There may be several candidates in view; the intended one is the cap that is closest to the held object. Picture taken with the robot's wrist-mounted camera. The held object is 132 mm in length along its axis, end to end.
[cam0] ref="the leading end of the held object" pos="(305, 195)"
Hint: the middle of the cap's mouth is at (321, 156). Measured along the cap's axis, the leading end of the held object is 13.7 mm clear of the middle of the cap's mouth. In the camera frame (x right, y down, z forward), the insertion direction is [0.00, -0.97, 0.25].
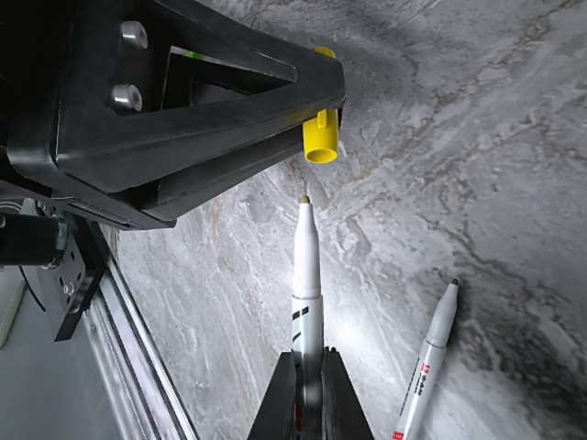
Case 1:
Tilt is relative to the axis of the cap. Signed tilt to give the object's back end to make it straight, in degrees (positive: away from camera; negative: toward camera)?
-12°
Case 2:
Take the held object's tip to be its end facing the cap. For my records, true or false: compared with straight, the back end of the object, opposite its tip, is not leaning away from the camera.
False
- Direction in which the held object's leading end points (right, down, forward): [-0.01, -1.00, 0.03]
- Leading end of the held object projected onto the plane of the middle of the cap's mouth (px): (305, 156)
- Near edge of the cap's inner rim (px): (321, 149)
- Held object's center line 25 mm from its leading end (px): (307, 272)
